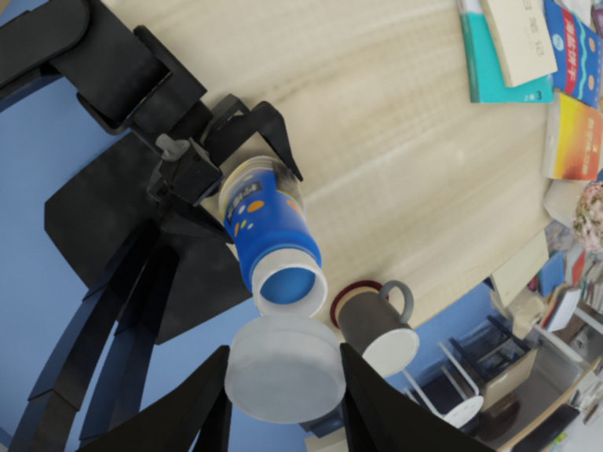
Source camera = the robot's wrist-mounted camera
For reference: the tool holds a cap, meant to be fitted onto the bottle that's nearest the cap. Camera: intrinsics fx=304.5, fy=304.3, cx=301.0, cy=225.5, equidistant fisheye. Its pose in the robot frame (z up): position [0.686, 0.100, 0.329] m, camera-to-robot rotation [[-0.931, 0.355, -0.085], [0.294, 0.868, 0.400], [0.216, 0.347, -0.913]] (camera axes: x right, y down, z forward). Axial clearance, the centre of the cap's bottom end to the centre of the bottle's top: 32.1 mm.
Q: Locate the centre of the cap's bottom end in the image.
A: (285, 353)
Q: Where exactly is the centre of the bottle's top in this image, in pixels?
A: (291, 296)
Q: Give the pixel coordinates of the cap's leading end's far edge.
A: (296, 386)
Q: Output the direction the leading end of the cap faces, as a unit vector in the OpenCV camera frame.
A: [-0.03, -0.37, 0.93]
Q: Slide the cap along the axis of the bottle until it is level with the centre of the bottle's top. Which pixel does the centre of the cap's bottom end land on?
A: (273, 306)
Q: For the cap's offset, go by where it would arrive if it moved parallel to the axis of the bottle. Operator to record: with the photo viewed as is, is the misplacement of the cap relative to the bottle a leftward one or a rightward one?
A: Leftward
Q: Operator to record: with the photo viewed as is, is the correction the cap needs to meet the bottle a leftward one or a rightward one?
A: Rightward
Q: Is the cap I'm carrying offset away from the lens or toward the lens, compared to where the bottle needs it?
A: It's offset away from the lens.
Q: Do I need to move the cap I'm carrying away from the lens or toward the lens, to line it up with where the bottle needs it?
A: I need to move it toward the lens.
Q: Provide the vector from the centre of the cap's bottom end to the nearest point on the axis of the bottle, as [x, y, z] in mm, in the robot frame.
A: [-9.7, -1.7, 0.0]
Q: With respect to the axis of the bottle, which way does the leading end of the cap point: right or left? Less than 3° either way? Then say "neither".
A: Right
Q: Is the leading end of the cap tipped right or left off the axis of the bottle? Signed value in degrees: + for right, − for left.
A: 10
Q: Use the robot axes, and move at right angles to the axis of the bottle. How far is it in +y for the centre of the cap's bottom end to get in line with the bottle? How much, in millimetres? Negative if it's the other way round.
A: -2
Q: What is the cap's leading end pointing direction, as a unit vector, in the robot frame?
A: [-0.18, 0.04, -0.98]
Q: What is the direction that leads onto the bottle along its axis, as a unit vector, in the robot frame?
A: [0.00, 0.00, -1.00]
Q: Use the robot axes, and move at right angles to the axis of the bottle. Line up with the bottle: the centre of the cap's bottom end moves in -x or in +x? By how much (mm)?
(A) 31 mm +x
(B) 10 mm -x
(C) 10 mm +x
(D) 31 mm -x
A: B
